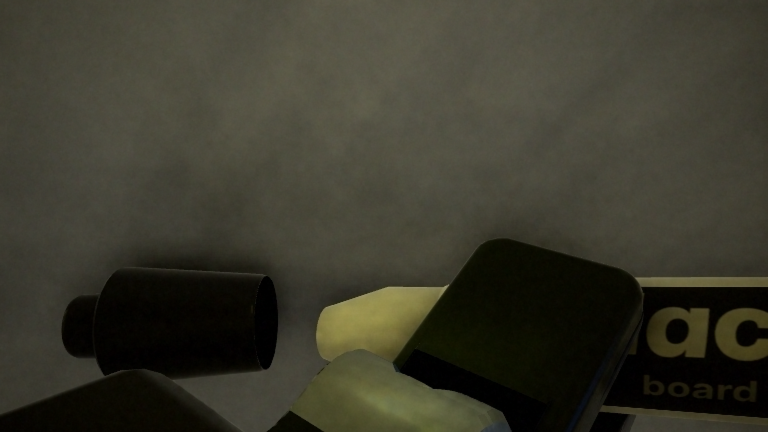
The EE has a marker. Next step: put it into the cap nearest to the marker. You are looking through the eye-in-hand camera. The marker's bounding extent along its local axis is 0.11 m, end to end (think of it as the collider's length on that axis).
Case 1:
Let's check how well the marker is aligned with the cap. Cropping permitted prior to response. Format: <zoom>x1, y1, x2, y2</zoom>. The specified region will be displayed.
<zoom>230, 222, 440, 432</zoom>
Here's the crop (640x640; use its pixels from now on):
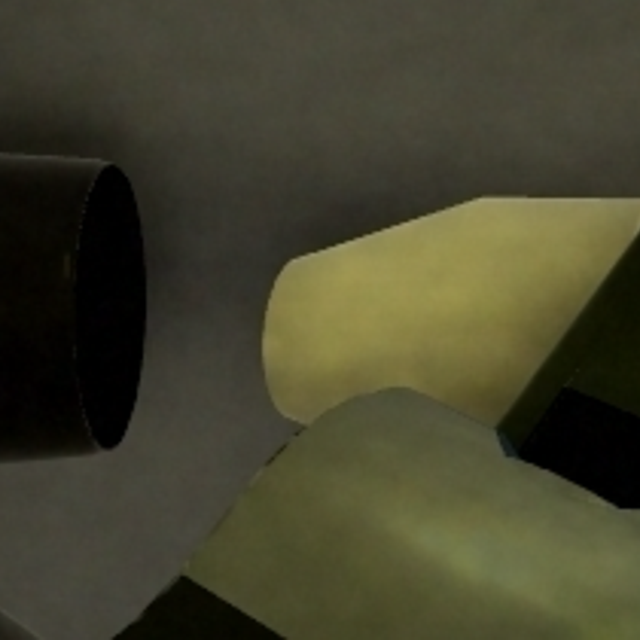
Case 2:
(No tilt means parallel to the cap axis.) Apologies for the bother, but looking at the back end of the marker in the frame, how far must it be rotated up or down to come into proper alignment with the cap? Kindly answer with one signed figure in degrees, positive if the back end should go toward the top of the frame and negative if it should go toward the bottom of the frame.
+3°
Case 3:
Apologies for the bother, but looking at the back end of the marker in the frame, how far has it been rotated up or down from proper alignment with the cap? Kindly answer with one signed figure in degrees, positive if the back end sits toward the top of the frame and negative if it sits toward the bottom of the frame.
-3°
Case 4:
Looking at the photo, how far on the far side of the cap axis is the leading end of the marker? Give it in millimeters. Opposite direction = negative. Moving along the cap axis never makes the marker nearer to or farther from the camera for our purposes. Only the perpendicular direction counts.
-0.1
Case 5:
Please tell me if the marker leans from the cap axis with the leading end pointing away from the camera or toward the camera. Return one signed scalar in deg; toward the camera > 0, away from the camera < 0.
-16
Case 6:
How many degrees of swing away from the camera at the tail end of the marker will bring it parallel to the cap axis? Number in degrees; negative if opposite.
16
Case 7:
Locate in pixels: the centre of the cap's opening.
[106, 305]
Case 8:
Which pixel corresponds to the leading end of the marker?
[297, 337]
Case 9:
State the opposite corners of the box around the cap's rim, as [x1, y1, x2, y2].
[66, 165, 139, 448]
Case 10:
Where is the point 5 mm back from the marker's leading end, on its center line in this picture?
[388, 341]
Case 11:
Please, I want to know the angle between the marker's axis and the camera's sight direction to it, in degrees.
65°
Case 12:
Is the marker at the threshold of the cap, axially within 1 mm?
No
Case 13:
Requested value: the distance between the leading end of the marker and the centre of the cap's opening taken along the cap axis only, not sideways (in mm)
9.9 mm
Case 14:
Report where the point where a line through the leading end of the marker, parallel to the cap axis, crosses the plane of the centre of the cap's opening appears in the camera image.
[104, 341]
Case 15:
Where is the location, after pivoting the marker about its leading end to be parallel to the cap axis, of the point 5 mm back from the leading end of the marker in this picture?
[395, 335]
